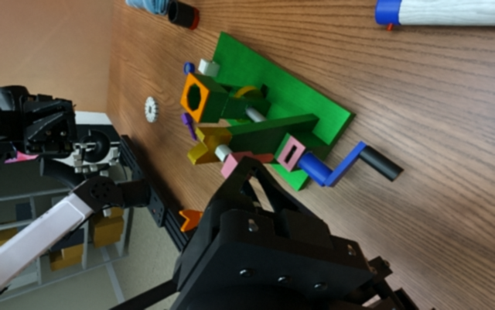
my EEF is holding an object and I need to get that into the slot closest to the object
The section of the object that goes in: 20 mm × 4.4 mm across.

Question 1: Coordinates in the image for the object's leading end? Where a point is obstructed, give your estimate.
(268, 163)
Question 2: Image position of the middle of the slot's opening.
(290, 154)
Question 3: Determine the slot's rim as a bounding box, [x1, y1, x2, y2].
[283, 144, 297, 163]
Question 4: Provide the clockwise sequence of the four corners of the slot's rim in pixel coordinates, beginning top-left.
(293, 144), (297, 147), (287, 163), (283, 160)
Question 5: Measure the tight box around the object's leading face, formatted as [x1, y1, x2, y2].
[262, 153, 275, 172]
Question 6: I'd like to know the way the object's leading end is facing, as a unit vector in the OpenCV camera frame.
[0.73, -0.07, 0.68]
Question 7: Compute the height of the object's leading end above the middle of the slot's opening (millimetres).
37.4
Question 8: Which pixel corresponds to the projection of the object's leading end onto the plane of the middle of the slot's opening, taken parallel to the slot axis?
(293, 159)
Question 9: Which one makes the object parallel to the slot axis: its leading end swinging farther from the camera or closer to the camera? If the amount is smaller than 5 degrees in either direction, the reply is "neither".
neither
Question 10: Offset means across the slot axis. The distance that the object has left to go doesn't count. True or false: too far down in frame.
True
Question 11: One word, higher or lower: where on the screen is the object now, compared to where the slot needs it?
lower
